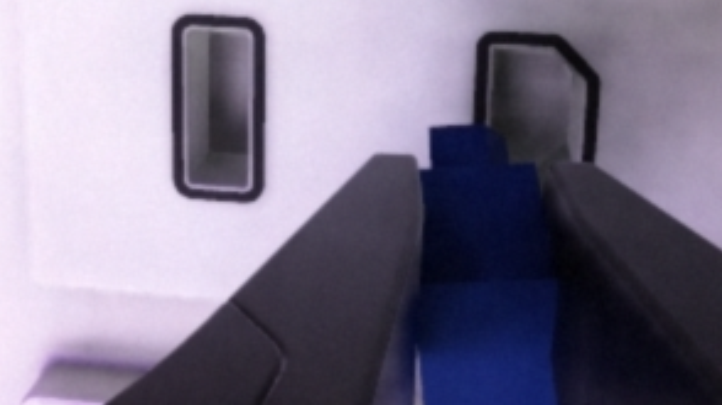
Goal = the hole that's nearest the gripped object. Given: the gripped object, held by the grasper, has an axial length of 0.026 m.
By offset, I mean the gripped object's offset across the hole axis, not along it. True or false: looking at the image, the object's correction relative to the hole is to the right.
True
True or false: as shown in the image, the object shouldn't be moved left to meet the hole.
True
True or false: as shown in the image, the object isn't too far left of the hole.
False
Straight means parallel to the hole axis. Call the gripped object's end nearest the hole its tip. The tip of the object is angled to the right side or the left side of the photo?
It is angled to the left side.
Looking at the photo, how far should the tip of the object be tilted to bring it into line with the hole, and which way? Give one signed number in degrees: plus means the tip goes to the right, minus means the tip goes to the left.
3°
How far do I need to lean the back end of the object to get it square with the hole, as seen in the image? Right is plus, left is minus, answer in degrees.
-3°
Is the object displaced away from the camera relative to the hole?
Yes
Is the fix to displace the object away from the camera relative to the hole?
No
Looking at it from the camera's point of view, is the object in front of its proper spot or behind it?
behind
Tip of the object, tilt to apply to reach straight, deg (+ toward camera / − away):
-15°
